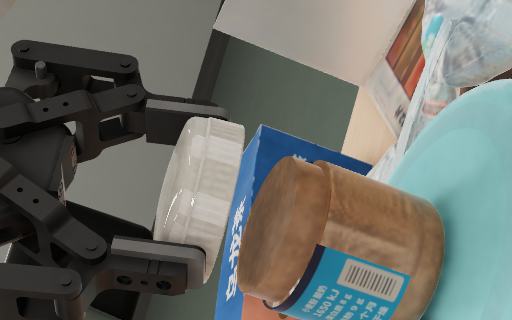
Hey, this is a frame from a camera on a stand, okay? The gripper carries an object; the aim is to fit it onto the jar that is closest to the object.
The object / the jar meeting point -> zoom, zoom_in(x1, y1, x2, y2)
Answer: zoom_in(50, 50, 320, 320)
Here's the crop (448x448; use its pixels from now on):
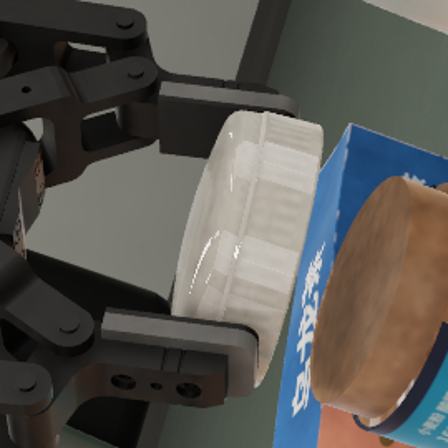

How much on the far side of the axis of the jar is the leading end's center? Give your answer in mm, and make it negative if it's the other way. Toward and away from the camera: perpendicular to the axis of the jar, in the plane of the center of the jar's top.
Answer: 7.5

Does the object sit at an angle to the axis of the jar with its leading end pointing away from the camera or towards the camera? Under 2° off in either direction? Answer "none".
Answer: Towards

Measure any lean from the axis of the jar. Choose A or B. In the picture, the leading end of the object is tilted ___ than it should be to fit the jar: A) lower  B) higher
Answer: B

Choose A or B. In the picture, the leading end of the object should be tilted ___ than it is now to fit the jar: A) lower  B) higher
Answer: A
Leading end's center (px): (288, 256)
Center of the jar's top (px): (358, 288)
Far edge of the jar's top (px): (328, 277)
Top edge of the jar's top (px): (398, 174)
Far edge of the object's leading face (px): (278, 250)
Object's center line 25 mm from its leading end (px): (195, 233)
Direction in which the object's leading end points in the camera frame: [0.96, 0.24, 0.11]
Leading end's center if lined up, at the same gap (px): (292, 265)
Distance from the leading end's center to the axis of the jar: 7.8 mm
